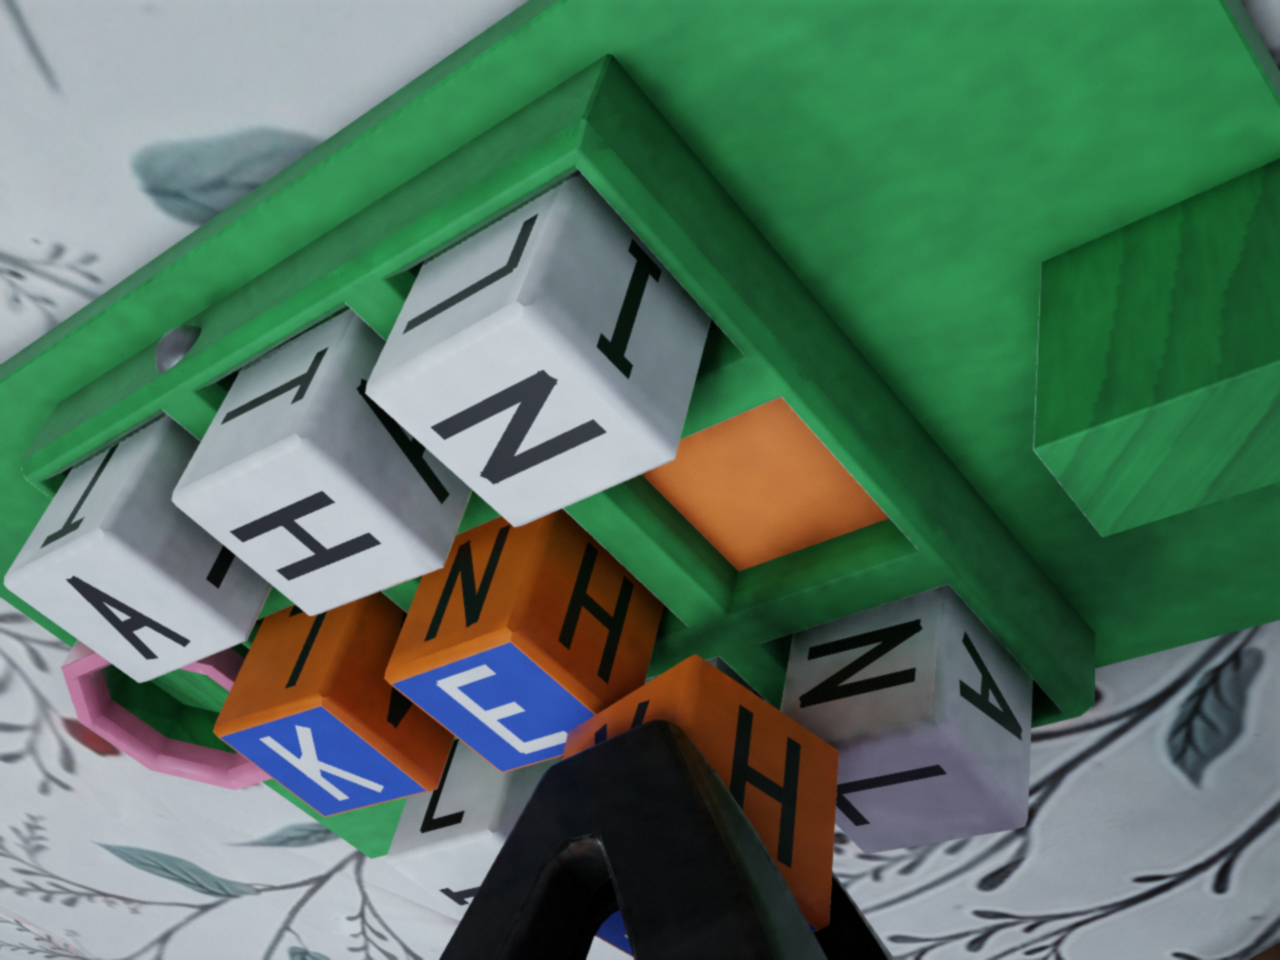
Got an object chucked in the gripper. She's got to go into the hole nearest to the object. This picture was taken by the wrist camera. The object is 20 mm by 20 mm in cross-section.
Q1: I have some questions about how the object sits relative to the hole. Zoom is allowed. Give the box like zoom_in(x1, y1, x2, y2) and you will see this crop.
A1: zoom_in(410, 280, 1060, 930)
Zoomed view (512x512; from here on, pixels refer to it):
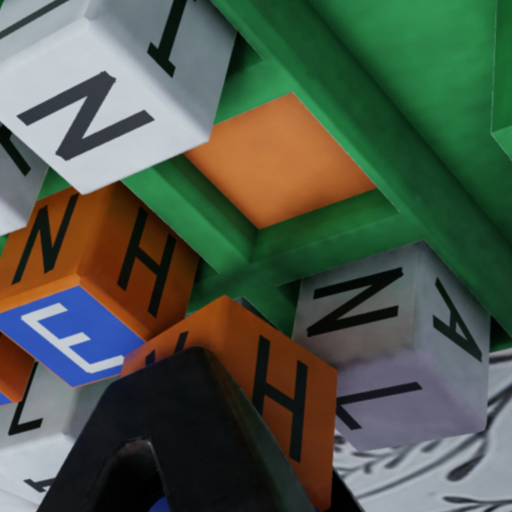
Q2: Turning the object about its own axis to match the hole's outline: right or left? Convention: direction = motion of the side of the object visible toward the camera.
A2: right
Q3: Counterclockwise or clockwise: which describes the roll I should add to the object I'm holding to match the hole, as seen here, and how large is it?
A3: Clockwise, 11°.
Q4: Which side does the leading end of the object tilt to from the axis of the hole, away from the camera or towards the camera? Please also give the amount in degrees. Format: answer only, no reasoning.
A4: away, 4 degrees
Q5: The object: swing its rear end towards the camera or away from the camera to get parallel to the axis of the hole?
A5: away
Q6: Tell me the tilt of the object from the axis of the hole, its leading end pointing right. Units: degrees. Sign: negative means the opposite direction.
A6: -3
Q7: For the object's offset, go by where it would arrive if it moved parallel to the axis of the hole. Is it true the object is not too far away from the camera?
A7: No
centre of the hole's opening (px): (270, 185)
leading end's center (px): (230, 360)
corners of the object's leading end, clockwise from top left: (120, 352), (225, 287), (343, 368), (235, 424)
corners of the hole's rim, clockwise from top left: (143, 157), (291, 94), (398, 213), (251, 262)
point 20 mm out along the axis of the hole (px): (243, 312)
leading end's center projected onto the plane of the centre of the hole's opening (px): (253, 252)
